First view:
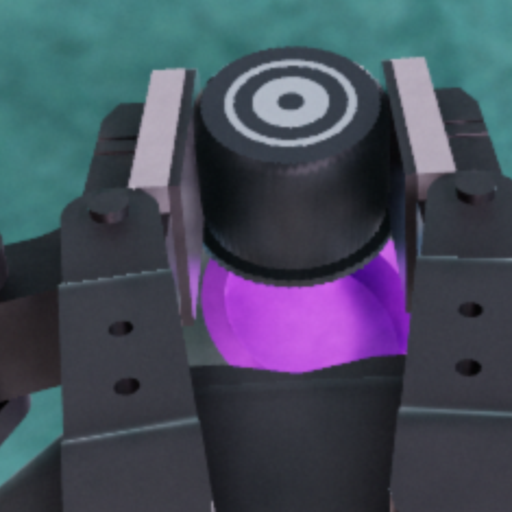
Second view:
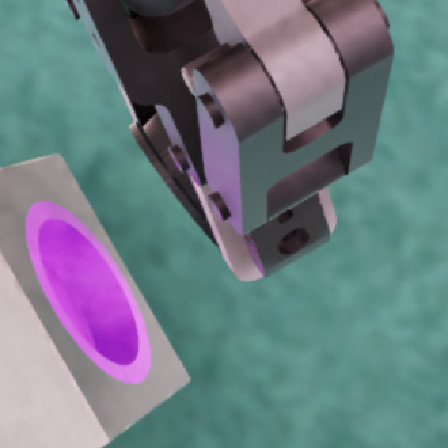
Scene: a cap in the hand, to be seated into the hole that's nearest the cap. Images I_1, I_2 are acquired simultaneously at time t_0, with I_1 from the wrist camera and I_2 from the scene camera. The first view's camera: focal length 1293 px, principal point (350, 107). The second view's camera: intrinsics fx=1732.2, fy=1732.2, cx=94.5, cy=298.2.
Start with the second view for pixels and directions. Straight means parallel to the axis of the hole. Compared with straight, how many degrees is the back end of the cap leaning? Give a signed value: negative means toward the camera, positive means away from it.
+13.0°

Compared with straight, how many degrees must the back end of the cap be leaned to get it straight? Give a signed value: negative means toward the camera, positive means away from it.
-13.0°

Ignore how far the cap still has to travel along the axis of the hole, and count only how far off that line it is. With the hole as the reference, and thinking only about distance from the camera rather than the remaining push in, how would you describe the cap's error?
Further from the camera than the target

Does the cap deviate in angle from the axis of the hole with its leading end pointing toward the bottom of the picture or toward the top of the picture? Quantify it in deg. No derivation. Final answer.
down, 6.3 deg

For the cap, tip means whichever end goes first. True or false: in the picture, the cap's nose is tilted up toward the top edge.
False

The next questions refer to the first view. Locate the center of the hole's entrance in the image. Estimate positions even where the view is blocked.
(320, 304)

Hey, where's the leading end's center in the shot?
(295, 210)

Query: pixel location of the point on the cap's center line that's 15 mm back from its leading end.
(292, 138)

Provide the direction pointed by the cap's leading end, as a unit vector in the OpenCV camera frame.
[0.00, 0.76, 0.65]

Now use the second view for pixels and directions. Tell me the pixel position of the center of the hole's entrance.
(89, 291)

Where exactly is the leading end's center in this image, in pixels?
(179, 190)

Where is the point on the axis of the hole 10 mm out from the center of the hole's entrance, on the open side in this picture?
(131, 266)

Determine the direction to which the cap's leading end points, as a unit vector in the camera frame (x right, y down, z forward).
[-0.79, 0.60, 0.15]

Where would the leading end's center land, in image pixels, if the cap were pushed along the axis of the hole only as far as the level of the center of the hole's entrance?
(77, 252)

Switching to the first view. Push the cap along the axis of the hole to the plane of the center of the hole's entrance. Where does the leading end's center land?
(266, 301)
